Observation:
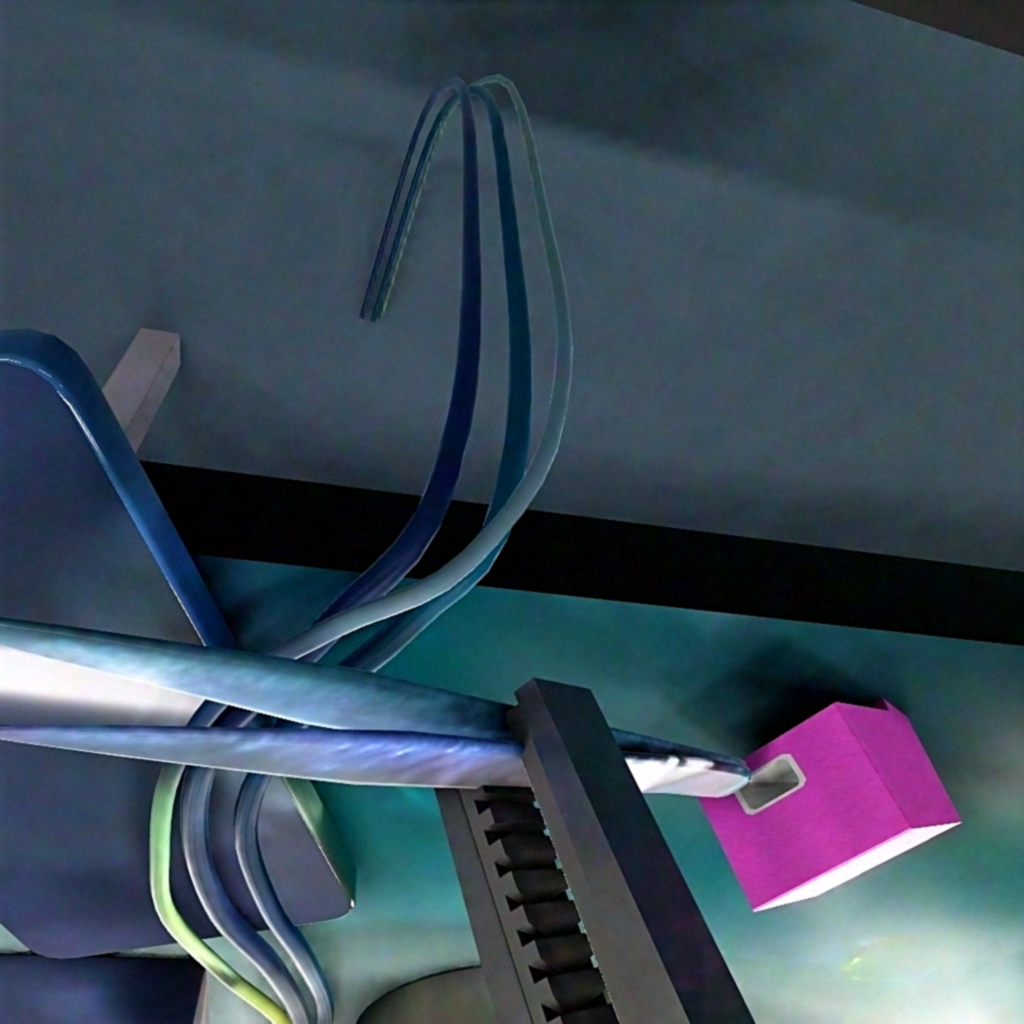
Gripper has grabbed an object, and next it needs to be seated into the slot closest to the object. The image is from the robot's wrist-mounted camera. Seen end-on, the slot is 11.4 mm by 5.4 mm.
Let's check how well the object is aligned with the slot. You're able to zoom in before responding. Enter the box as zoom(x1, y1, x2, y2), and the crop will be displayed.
zoom(590, 660, 820, 890)
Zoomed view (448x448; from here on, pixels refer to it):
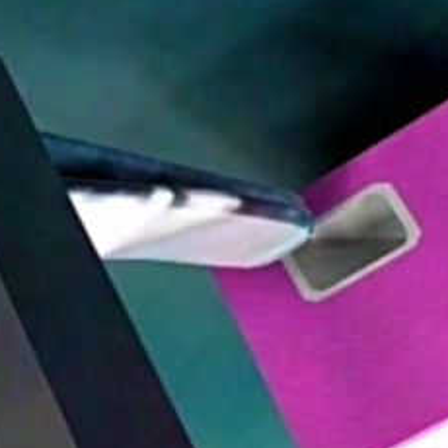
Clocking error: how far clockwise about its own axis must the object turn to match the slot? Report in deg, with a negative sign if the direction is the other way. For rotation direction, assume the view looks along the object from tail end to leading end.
3
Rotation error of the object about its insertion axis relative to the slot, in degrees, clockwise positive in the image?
-3
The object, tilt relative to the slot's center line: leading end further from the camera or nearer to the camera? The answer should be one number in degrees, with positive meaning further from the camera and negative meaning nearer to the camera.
-1
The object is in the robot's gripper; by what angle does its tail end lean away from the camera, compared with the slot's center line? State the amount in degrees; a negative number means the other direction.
1
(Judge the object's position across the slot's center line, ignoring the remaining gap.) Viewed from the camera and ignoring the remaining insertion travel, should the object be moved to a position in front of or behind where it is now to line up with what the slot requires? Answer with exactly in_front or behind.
in_front
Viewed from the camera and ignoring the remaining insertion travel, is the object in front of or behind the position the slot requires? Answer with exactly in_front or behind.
behind
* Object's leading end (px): (285, 235)
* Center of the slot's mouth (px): (347, 242)
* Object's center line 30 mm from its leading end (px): (110, 211)
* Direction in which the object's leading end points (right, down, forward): [0.66, 0.28, 0.70]
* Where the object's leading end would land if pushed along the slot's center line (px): (304, 235)
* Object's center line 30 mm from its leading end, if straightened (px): (114, 236)
